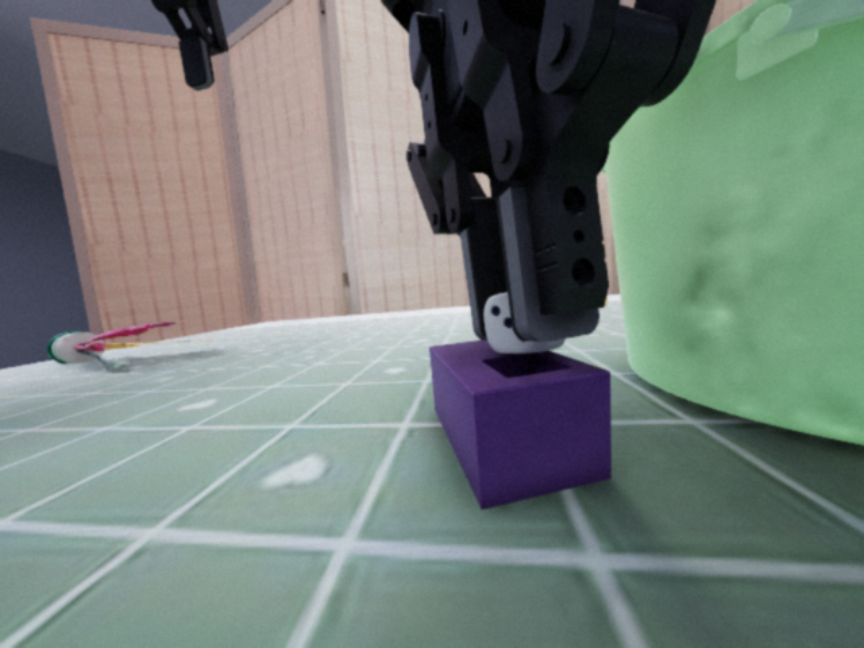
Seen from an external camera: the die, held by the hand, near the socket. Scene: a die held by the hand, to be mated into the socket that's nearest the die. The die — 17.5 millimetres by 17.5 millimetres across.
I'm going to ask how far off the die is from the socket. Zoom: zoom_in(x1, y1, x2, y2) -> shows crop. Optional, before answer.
zoom_in(430, 250, 590, 410)
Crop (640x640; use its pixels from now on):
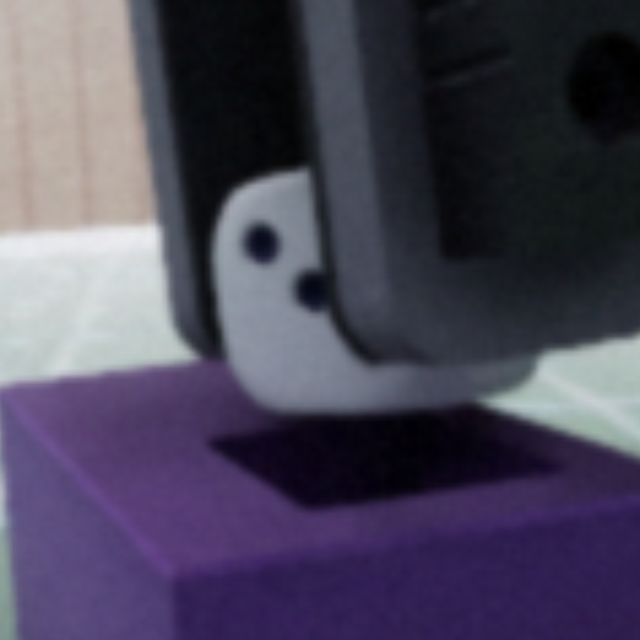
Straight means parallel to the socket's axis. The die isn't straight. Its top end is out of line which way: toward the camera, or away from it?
away
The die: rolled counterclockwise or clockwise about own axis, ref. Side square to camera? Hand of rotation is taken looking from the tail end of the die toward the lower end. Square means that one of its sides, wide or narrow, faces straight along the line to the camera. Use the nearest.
clockwise
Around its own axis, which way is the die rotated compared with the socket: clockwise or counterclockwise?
counterclockwise
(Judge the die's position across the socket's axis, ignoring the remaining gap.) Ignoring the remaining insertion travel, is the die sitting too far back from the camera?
Yes.
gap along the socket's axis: 2.4 mm
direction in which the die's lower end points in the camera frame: [0.12, 0.99, -0.01]
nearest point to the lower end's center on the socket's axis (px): [368, 420]
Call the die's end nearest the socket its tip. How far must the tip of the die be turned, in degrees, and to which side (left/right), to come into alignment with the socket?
4 degrees, left
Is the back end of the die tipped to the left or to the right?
left
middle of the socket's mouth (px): [370, 453]
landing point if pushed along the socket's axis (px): [394, 430]
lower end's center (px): [393, 398]
